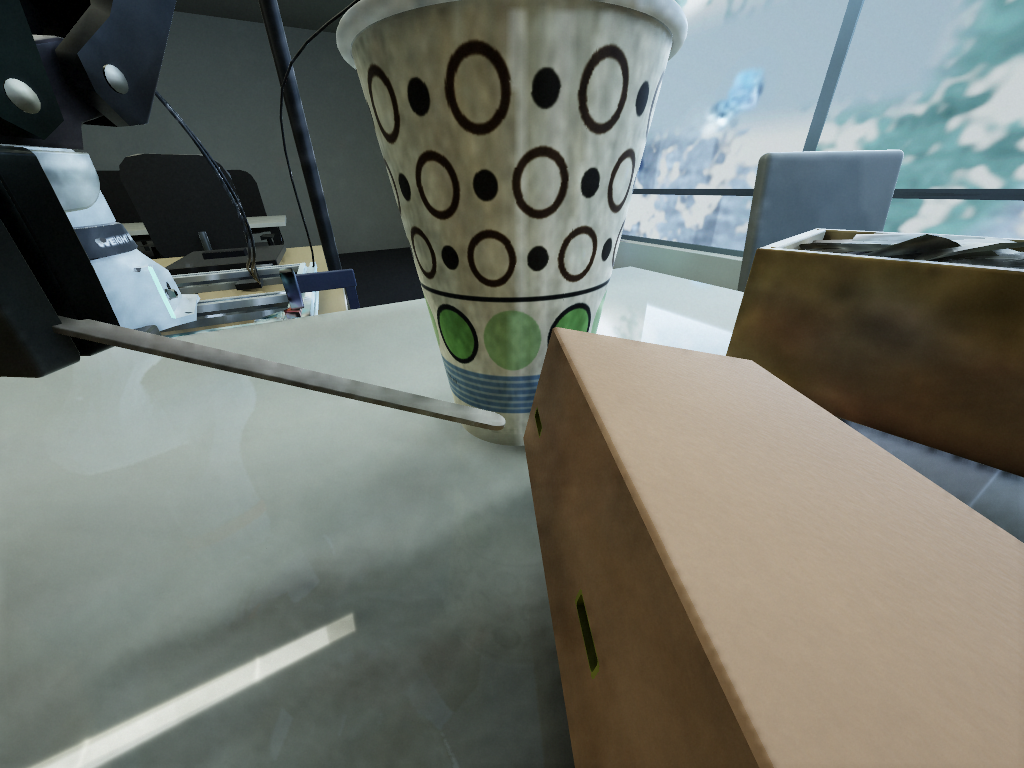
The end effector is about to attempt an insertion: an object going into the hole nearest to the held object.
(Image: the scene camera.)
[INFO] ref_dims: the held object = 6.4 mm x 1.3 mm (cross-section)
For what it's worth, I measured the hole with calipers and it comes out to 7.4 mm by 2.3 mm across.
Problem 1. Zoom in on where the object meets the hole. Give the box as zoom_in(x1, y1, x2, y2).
zoom_in(360, 310, 590, 540)
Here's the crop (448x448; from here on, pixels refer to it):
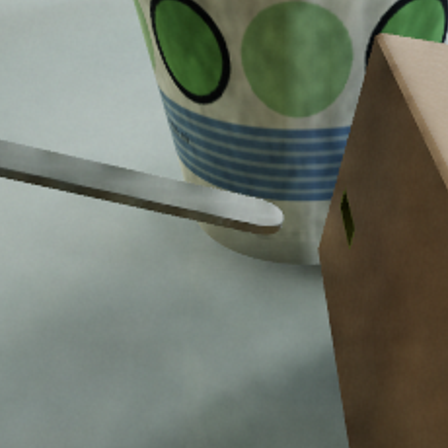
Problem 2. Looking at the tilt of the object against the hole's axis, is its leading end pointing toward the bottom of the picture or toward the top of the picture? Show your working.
Leading end at [282, 221]
20 mm back along its center line: [109, 182]
If it were straight, that would be at [105, 199]
The difference has a component of 17.7 px toward the top of the picture
At about 9.04 px/mm, that's 17.7 / 9.04 = 2.0 mm
Its rear end leans asin(2.0 / 20) = 6° that way, so its leading end points toward the bottom of the picture
Final answer: Down
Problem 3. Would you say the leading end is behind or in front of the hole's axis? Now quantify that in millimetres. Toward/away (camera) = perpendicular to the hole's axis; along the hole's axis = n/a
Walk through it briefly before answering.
Leading end at [282, 221], hole at [347, 217]
Gap along the axis ≈ 6.3 mm
Pushed straight in, it lands at [336, 228]
Its miss has a component of 9.7 px away from the viewer
Scale that way ≈ 2.06 px/mm
Offset = 9.7 / 2.06 = 4.7 mm
Final answer: Behind, 4.7 mm
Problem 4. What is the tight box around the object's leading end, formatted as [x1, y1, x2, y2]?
[281, 205, 284, 238]
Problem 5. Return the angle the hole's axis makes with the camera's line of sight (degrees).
76°
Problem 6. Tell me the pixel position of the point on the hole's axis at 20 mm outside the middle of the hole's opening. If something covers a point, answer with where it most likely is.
[164, 194]
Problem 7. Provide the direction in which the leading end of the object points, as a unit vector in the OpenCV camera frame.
[0.96, 0.23, 0.13]
